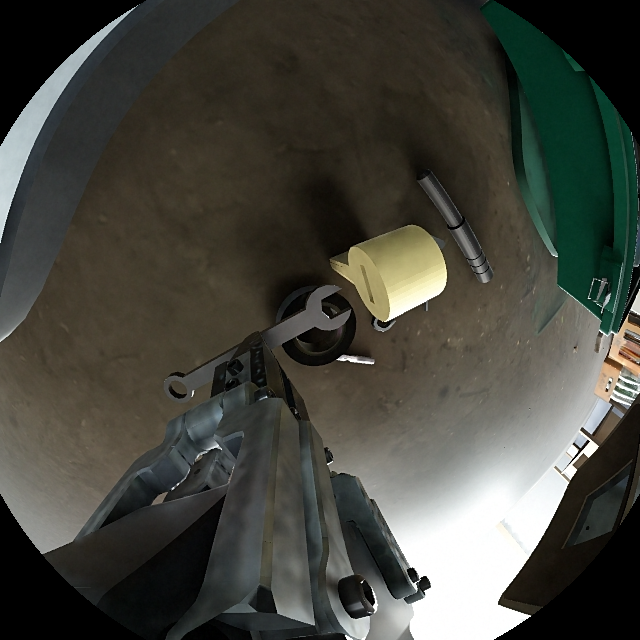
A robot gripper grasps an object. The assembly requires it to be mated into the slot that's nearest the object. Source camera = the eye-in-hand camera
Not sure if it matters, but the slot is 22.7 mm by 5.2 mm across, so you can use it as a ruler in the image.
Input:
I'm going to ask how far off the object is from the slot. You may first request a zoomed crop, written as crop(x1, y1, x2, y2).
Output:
crop(210, 200, 420, 410)
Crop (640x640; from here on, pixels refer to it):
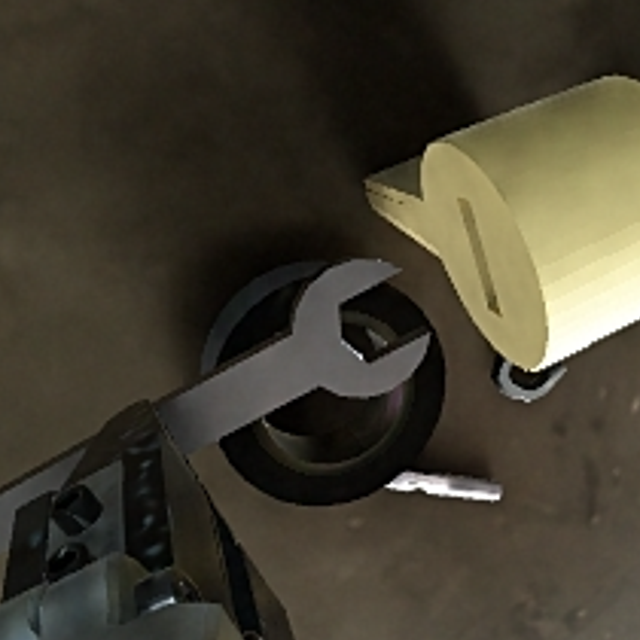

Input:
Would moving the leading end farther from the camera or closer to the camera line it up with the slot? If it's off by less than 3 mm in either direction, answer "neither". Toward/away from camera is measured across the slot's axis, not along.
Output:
farther

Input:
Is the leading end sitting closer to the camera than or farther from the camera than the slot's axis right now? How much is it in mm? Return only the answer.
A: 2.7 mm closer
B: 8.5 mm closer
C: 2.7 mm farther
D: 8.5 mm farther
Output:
B

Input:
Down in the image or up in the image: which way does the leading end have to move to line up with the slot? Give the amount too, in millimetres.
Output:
up, 1.6 mm

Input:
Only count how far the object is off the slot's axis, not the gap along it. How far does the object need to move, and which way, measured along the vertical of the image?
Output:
1.6 mm toward the top

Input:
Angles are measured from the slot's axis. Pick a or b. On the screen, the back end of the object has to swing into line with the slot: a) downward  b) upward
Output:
b

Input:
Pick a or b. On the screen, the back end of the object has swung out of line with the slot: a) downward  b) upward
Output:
a

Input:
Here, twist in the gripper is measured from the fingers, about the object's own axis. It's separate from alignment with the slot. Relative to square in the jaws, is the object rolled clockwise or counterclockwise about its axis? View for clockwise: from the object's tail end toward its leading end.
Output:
counterclockwise

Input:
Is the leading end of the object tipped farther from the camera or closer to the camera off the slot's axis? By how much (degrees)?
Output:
closer, 4°

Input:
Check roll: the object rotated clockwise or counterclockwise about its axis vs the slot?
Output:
counterclockwise
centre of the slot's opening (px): (479, 257)
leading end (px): (413, 298)
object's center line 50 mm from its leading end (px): (135, 447)
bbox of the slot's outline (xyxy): [456, 195, 502, 318]
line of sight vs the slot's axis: 70°
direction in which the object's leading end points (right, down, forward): [0.88, -0.47, 0.03]
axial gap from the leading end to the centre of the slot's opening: 16.1 mm
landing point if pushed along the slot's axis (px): (499, 259)
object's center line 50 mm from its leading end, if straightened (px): (123, 433)
